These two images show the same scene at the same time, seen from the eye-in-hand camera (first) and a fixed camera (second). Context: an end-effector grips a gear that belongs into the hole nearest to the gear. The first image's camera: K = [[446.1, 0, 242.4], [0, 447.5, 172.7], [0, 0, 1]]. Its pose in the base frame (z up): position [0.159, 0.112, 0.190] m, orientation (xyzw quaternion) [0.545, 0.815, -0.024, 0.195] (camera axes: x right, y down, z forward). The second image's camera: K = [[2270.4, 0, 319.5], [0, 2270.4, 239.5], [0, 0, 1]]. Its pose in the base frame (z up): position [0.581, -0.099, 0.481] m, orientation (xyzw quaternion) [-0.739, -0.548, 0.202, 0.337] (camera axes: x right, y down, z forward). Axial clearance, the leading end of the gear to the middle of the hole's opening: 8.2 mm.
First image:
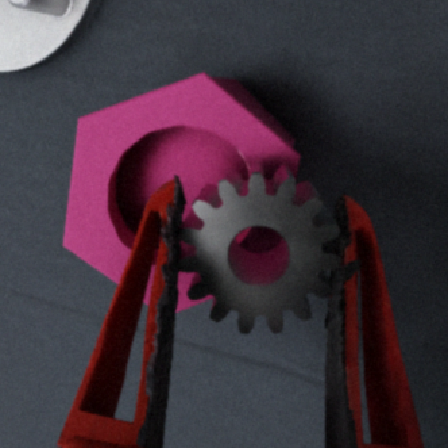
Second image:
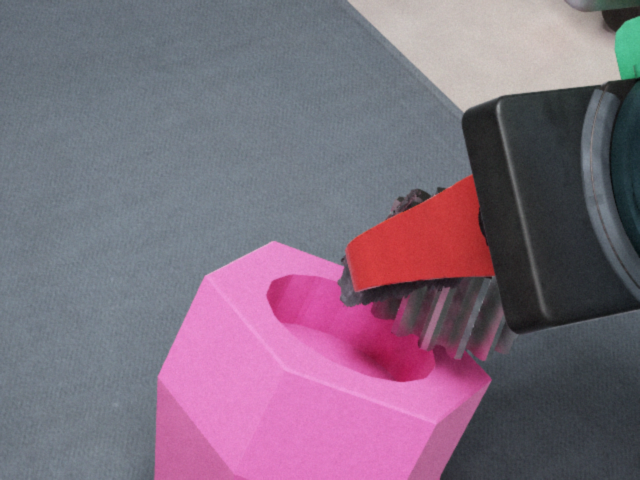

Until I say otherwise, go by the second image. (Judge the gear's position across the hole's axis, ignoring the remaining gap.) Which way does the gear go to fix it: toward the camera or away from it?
Toward the camera, 15 mm.
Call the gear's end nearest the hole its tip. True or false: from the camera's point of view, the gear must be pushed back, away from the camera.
False
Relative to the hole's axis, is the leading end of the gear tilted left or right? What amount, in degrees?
6 deg right
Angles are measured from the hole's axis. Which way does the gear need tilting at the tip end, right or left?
Left
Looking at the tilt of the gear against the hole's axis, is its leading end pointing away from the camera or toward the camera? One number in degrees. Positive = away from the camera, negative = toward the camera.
6
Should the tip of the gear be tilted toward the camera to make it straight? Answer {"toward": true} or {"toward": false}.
{"toward": true}
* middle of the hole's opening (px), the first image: (183, 200)
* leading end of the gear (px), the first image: (258, 229)
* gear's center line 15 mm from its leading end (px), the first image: (258, 243)
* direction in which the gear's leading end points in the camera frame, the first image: [0.03, -0.14, 0.99]
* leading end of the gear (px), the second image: (441, 313)
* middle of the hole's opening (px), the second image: (351, 326)
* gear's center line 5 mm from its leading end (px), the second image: (447, 297)
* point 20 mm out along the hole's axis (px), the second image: (384, 261)
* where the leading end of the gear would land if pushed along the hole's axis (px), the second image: (427, 339)
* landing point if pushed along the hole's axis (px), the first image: (254, 222)
